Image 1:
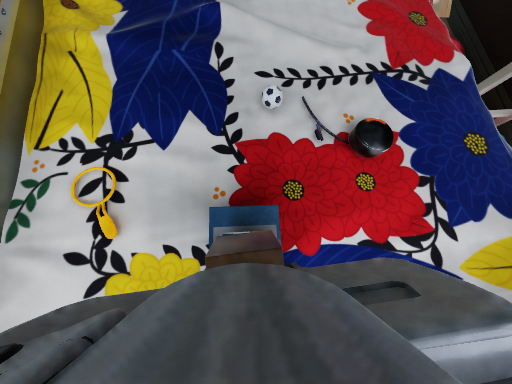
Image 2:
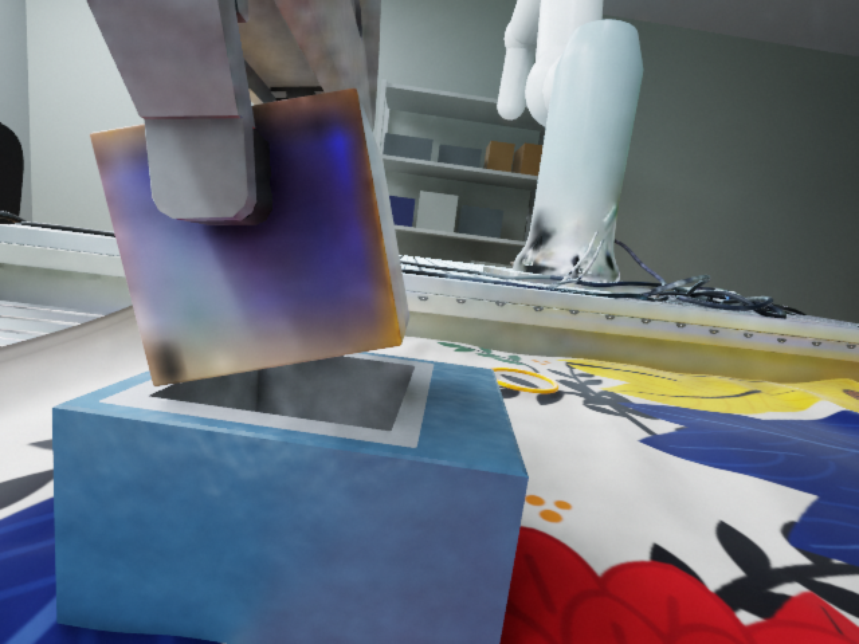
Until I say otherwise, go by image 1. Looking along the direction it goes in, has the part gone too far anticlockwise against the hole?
Yes
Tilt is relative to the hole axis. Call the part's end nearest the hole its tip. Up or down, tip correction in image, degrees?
Down 16.7°
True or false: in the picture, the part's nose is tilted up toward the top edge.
True
